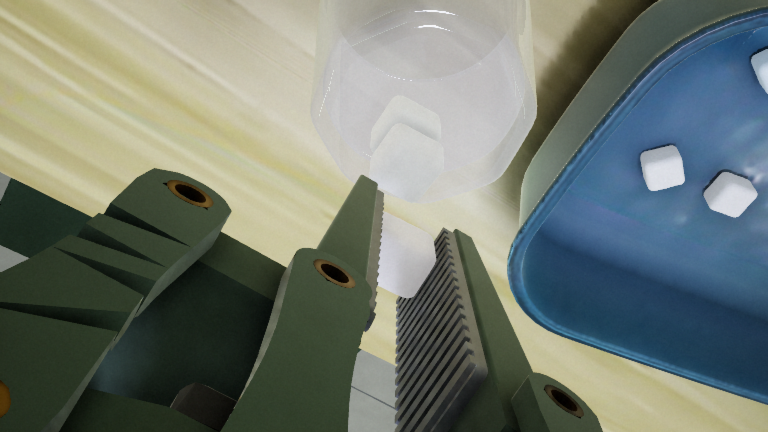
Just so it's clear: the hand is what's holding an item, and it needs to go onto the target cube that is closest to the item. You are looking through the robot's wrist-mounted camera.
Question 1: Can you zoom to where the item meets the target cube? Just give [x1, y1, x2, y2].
[270, 60, 550, 340]
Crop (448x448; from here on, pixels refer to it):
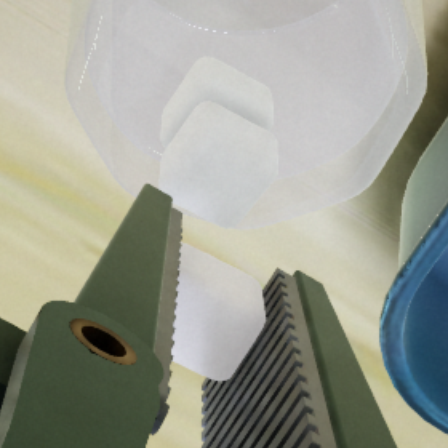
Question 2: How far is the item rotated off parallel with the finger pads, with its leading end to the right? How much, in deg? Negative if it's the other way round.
0
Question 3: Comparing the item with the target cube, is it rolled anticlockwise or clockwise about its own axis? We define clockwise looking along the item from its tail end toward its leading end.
Anticlockwise
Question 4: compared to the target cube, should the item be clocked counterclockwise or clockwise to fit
clockwise
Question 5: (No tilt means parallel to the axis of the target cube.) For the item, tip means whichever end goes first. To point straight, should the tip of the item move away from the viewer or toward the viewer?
toward
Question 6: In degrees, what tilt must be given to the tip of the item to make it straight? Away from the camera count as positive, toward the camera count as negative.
-23°
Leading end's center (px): (200, 291)
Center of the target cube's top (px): (217, 187)
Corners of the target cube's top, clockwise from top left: (203, 136), (280, 177), (230, 236), (156, 198)
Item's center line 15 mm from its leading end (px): (198, 327)
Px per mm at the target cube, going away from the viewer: 4.8
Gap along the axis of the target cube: 26 mm
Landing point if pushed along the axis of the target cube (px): (205, 186)
